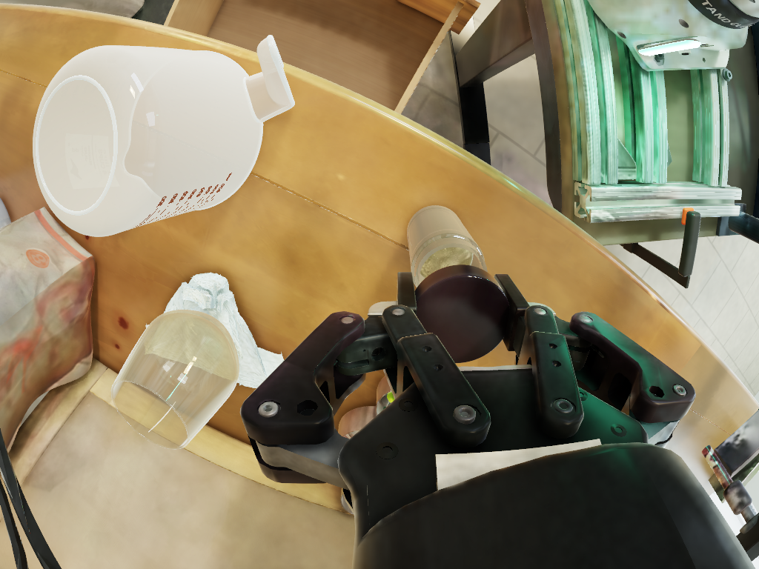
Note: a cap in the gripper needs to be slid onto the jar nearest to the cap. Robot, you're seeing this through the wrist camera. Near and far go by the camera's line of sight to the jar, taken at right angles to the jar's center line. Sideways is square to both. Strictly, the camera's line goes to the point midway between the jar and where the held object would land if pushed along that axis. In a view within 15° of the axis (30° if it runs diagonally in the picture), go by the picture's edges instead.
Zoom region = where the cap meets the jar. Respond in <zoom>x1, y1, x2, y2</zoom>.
<zoom>350, 220, 540, 410</zoom>
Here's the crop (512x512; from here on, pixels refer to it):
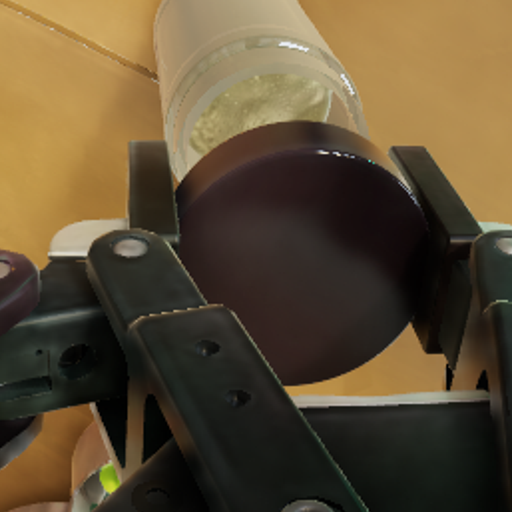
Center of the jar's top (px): (274, 157)
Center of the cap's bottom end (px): (289, 241)
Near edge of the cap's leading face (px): (249, 128)
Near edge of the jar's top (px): (243, 68)
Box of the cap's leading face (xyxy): [159, 119, 413, 348]
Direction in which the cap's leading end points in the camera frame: [0.04, -0.42, 0.91]
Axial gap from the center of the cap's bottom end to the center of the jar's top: 27.1 mm
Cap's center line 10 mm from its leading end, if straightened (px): (299, 271)
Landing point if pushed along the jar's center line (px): (267, 173)
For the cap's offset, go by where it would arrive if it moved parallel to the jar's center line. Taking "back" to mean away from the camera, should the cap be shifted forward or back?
forward
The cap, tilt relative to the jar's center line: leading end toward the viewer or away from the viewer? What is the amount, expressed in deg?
Toward, 0.1°
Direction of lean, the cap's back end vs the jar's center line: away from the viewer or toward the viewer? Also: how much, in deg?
Away, 0.1°
